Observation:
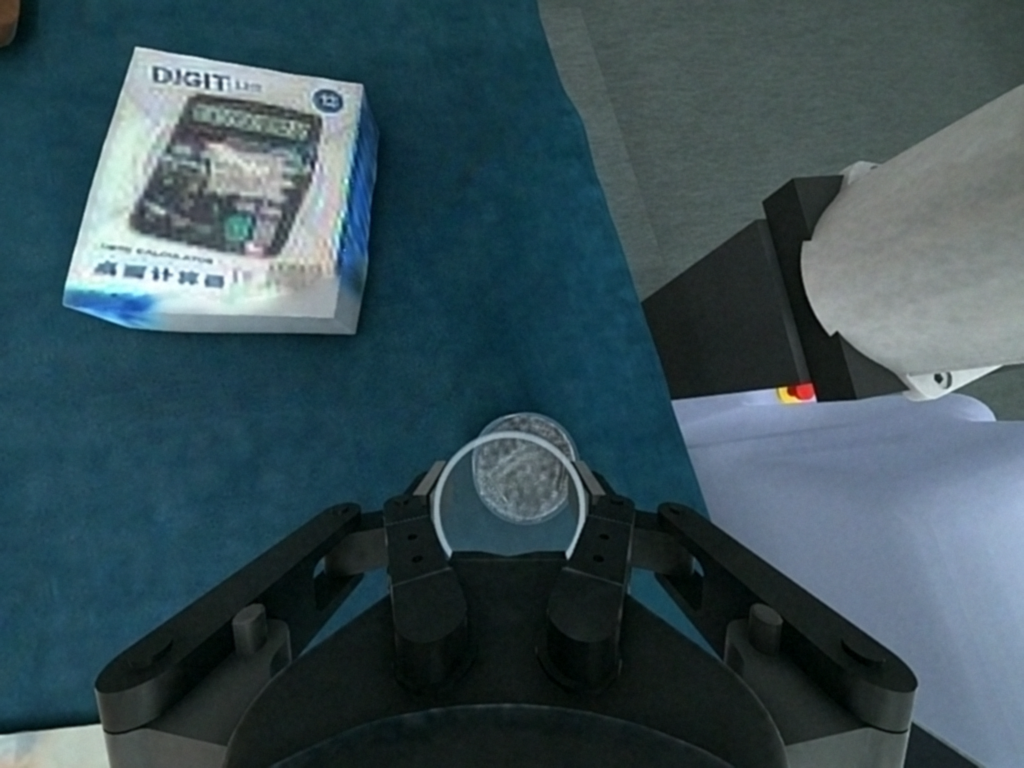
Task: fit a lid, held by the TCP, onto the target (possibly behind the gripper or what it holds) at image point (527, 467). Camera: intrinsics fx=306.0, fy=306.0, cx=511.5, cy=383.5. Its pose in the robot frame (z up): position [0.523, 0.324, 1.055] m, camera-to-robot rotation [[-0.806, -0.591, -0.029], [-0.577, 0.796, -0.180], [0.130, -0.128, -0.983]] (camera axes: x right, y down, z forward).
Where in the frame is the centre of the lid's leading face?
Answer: (509,502)
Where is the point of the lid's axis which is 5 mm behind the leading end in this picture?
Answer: (509,506)
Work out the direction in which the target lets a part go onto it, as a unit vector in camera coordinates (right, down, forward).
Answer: [-0.13, 0.13, 0.98]
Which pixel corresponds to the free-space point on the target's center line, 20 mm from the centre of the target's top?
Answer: (535,473)
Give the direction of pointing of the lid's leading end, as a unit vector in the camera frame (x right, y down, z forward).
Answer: [0.00, 0.06, 1.00]
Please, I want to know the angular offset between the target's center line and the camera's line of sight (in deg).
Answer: 13°
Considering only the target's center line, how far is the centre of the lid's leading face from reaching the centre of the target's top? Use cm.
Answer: Unclear from nearly end-on: roughly 2.10 to 3.90 cm. A look from the side would help.
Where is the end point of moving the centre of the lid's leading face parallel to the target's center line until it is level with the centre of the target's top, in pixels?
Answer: (501,486)
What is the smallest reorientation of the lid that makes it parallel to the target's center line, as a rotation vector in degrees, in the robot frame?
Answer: [8, -4, 0]
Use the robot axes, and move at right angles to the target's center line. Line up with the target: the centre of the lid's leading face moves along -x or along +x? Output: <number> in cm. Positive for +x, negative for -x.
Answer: -0.57
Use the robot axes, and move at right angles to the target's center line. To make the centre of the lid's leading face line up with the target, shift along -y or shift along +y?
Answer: -y
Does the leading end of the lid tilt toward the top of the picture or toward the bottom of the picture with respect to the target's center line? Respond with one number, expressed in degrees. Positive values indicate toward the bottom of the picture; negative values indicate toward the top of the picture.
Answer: -4
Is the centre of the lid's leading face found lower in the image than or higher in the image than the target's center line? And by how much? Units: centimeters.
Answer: lower, 0.93 cm
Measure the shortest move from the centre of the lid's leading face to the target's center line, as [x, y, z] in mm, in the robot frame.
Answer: [-5.7, -15.6, 0.0]
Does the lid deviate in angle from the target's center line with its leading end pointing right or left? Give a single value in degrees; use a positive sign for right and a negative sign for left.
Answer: 8
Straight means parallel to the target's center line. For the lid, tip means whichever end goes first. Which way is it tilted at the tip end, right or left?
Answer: right
